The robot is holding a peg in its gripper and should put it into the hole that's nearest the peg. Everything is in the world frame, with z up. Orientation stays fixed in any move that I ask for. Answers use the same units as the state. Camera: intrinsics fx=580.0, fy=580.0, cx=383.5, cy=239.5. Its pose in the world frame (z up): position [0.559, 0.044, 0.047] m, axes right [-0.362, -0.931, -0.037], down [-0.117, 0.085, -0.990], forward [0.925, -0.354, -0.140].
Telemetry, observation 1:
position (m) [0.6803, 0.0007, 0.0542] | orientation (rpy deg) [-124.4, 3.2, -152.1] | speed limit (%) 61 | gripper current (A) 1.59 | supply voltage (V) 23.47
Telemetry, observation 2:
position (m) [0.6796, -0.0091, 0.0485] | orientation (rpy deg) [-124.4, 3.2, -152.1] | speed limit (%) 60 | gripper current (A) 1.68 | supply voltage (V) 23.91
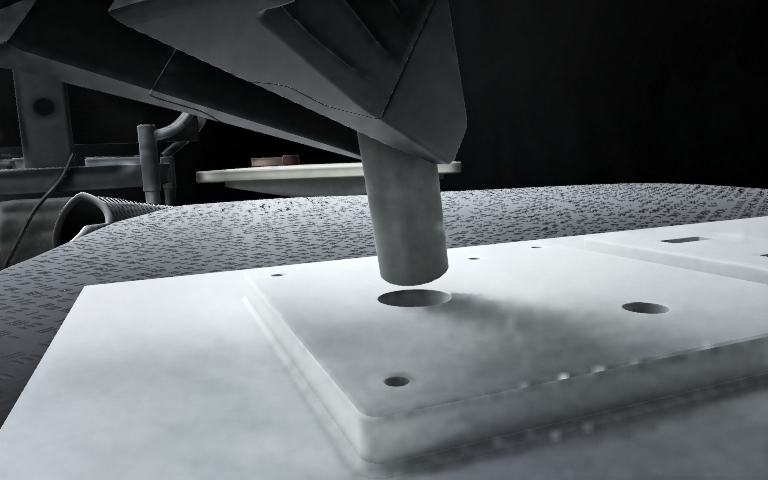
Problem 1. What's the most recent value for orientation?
[-124.4, 3.2, -152.1]
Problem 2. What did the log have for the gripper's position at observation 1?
[0.6803, 0.0007, 0.0542]
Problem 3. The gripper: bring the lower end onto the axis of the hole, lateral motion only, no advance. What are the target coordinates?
[0.6792, -0.0087, 0.0485]
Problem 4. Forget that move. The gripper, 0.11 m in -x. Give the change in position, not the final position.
[-0.1100, 0.0000, 0.0000]
